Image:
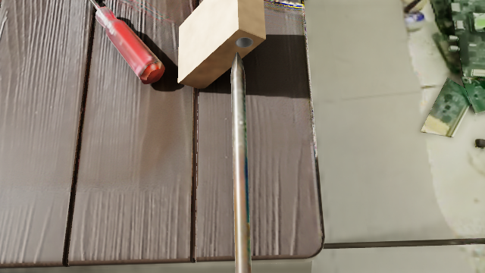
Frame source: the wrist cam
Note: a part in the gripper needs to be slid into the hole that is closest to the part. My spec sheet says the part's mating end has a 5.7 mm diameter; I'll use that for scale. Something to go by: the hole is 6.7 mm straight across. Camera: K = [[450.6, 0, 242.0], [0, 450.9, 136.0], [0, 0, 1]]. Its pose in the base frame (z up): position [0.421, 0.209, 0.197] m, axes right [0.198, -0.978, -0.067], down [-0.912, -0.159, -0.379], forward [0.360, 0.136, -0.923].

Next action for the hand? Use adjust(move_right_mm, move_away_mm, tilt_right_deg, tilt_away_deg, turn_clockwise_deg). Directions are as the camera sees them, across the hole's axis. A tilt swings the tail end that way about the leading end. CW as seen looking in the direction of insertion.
adjust(3.0, 1.7, 0, -5, 0)
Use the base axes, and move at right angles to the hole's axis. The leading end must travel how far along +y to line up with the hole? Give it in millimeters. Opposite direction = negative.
-2.9
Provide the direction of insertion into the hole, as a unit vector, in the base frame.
[0.97, 0.23, 0.00]
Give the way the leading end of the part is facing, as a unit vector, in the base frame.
[0.97, 0.22, 0.09]
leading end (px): (237, 52)
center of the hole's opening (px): (244, 42)
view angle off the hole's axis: 55.8°
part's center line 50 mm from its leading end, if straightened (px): (241, 168)
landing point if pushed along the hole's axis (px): (236, 40)
